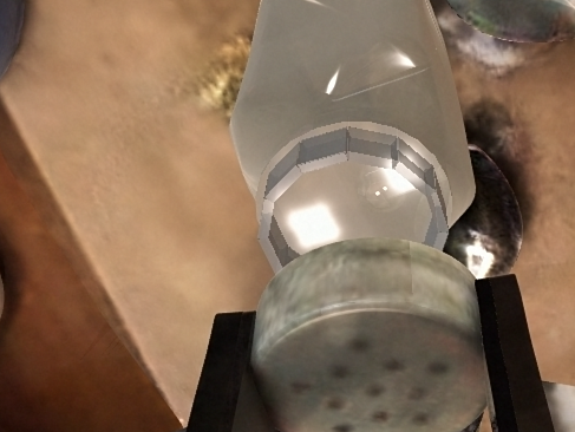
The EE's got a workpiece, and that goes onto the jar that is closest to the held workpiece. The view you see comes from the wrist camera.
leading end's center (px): [372, 318]
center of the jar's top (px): [352, 235]
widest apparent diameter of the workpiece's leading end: 232 px
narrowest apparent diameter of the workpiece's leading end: 152 px
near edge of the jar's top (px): [353, 151]
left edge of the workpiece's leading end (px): [256, 317]
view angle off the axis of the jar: 35.8 degrees

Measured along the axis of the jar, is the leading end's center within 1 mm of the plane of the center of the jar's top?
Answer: no
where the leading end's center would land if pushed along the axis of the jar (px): [372, 266]
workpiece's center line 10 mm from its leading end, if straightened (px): [372, 358]

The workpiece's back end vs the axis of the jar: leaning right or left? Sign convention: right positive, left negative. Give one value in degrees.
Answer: 0.7

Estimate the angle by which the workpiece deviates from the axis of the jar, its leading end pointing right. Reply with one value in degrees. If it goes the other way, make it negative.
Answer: -0.7

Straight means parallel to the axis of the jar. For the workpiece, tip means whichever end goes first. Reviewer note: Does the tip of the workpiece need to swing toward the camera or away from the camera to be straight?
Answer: The tip needs to swing 6.8° away from the camera.

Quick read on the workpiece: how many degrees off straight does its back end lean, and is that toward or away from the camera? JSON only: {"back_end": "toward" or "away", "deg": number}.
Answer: {"back_end": "away", "deg": 6.8}

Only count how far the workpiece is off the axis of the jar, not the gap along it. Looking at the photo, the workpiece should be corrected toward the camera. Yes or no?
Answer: Yes

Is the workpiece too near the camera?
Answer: No

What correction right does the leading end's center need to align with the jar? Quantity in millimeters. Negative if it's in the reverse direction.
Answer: -3.8

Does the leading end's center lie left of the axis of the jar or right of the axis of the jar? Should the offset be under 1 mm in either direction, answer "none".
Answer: right
